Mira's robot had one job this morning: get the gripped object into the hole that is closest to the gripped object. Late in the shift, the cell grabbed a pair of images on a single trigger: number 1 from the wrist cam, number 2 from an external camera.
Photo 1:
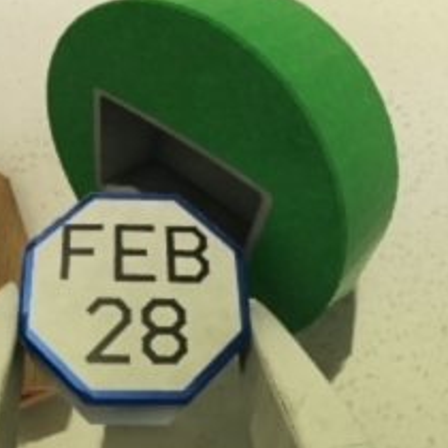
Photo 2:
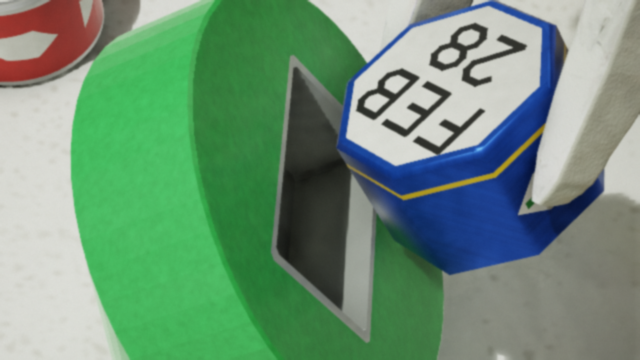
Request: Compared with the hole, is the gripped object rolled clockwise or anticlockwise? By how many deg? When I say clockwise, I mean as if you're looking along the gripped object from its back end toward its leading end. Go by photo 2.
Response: Clockwise, 7°
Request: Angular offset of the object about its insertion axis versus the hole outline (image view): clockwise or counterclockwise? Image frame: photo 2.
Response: clockwise
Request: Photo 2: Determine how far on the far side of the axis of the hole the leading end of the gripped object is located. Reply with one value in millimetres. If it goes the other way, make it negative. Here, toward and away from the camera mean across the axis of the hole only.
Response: +19.3
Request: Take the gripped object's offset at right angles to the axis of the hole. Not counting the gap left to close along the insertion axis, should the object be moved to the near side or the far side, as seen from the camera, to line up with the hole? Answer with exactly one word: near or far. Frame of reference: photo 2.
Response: near
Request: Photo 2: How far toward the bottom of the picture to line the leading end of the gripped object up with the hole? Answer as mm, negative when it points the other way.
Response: +4.4
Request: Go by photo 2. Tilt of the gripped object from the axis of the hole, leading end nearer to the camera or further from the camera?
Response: Nearer
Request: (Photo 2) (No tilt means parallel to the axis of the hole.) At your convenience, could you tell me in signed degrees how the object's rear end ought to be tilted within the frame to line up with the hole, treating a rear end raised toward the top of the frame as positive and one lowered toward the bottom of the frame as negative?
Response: +5°
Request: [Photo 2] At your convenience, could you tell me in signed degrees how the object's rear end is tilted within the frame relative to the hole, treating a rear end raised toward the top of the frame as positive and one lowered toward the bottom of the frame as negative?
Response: -5°
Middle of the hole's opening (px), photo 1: [168, 188]
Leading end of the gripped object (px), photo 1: [198, 252]
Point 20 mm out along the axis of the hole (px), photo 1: [117, 223]
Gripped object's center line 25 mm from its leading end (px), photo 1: [137, 309]
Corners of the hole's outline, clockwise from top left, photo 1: [99, 93], [263, 195], [230, 284], [100, 185]
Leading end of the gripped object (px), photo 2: [370, 162]
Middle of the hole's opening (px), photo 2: [329, 196]
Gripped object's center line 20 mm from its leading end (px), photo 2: [445, 143]
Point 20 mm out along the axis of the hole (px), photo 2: [402, 171]
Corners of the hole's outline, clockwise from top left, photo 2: [293, 63], [376, 149], [366, 333], [275, 251]
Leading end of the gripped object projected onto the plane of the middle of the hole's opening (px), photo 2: [358, 167]
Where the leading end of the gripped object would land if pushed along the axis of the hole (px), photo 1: [206, 246]
